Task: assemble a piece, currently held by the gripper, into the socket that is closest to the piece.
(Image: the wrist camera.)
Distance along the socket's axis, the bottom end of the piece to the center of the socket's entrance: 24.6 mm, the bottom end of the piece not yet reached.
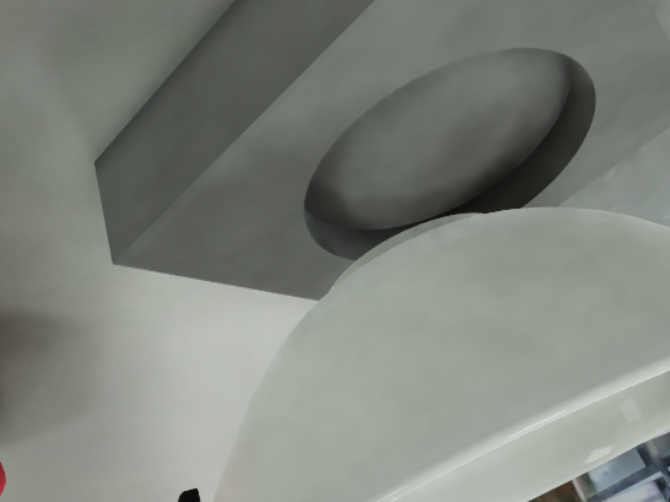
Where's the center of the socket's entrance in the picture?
[453, 172]
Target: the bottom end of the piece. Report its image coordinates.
[418, 275]
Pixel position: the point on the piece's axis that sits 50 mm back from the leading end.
[519, 477]
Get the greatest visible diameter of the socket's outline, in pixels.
320 px
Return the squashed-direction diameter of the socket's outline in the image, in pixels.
166 px
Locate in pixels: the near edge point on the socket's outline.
[415, 78]
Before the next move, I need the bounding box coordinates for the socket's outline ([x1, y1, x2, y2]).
[304, 47, 595, 262]
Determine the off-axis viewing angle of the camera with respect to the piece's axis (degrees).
66.2 deg
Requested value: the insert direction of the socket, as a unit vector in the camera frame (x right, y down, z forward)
[-0.35, -0.79, 0.50]
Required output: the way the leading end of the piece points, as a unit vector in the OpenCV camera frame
[-0.38, -0.78, 0.50]
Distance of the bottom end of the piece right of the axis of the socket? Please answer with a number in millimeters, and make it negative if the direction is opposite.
-19.6
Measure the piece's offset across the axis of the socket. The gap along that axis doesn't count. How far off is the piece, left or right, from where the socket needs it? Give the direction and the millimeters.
19.6 mm left
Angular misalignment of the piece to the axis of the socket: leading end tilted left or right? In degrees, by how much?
left, 1.4 deg
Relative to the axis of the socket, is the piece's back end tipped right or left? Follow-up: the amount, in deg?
right, 1.4 deg
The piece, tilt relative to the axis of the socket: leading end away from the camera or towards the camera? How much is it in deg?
towards, 0.5 deg
